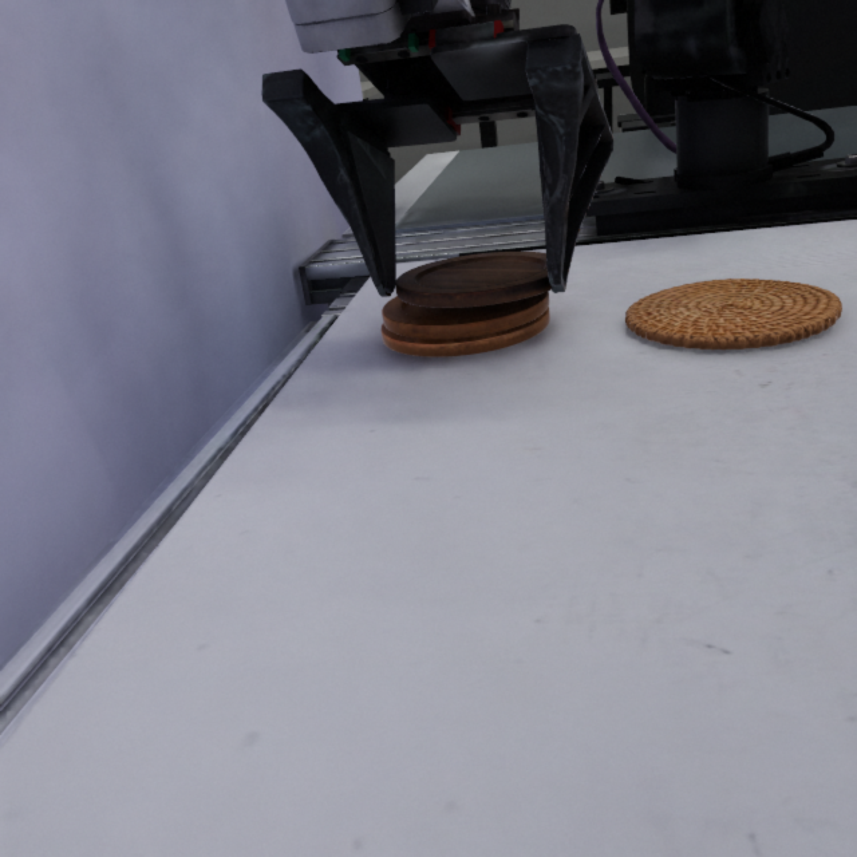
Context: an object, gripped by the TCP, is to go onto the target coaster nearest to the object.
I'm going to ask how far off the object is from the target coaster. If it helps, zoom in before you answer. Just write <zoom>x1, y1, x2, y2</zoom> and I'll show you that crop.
<zoom>290, 120, 690, 520</zoom>
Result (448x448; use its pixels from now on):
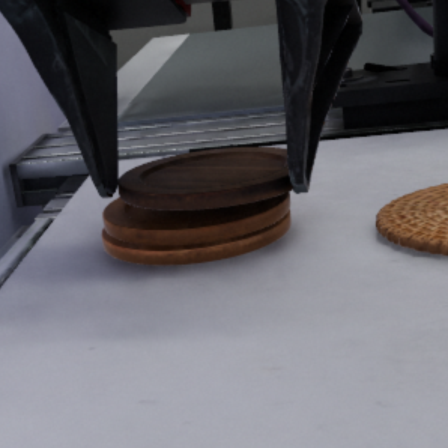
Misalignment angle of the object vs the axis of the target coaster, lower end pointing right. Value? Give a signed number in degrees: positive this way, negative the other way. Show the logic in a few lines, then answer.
Lower end at x=214, y=184
10 mm back along its center line: x=212, y=163
If it were straight, that would be at x=212, y=163
The difference has a component of 0.2 px right
At about 2.13 px/mm, that's 0.2 / 2.13 = 0.1 mm
Its upper end leans asin(0.1 / 10) = 1° that way, so its lower end points left
Answer: -1
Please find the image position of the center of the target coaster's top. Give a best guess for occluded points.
x=194, y=200
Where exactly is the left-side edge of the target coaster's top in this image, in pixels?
x=100, y=212
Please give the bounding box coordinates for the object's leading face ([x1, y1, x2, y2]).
[119, 161, 310, 211]
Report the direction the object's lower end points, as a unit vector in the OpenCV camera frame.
[0.12, 0.92, 0.37]
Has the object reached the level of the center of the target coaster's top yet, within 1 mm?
no
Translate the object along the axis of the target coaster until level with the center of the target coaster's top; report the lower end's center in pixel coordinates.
x=216, y=200
